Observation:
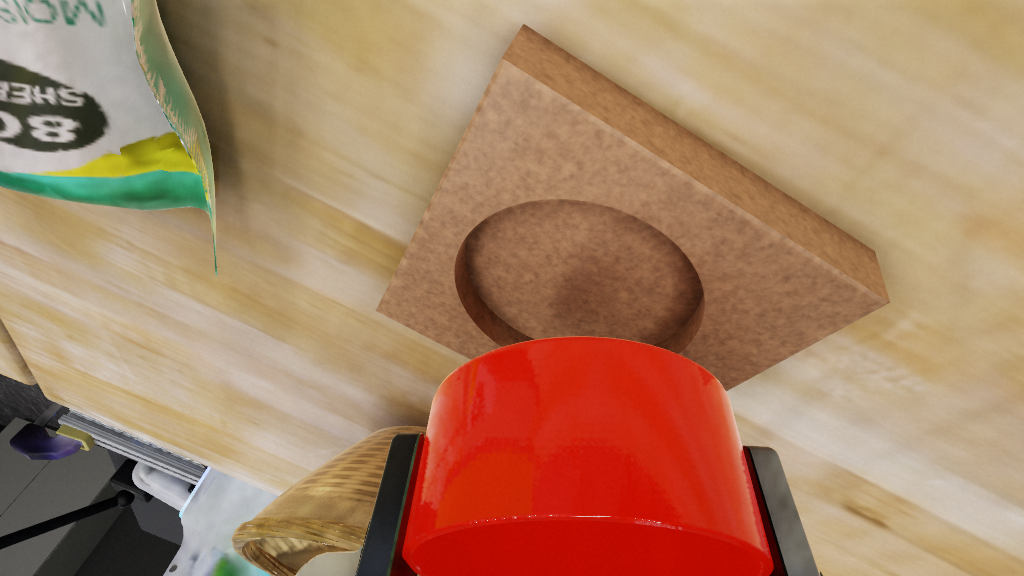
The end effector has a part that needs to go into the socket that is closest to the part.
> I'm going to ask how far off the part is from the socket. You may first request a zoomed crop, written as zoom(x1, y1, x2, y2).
zoom(300, 6, 870, 576)
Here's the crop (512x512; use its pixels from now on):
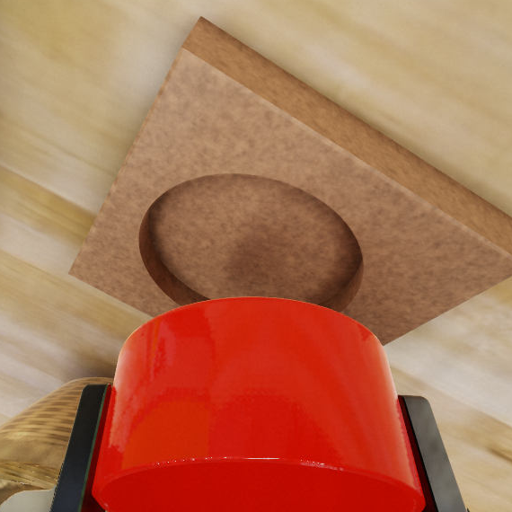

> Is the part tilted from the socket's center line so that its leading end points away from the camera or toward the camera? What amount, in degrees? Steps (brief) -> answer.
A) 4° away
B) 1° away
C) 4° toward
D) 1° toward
If it were straight, the part would be seen about 59° from end-on
It's seen about 63° from end-on
Its back end leans 63 - 59 = 4° away from the camera, so its leading end points toward the camera
Answer: C

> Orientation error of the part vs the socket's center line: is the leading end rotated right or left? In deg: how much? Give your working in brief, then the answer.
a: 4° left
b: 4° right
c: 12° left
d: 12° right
Leading end at [248, 367]
30 mm back along its center line: [251, 485]
If it were straight, that would be at [226, 478]
The difference has a component of 27.0 px right
At about 4.4 px/mm, that's 27.0 / 4.4 = 6.1 mm
Its back end leans asin(6.1 / 30) = 12° that way, so its leading end points left
Answer: c

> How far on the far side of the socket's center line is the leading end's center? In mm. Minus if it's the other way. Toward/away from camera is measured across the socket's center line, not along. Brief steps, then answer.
Leading end at [248, 367], socket at [244, 265]
Gap along the axis ≈ 37.6 mm
Pushed straight in, it lands at [268, 267]
Its miss has a component of 3.4 px toward the camera
Scale that way ≈ 2.07 px/mm
Offset = 3.4 / 2.07 = 1.6 mm
Answer: -1.6

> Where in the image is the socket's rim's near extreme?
[262, 176]

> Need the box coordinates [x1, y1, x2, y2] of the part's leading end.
[120, 293, 384, 416]

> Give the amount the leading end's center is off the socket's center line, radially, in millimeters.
7.8
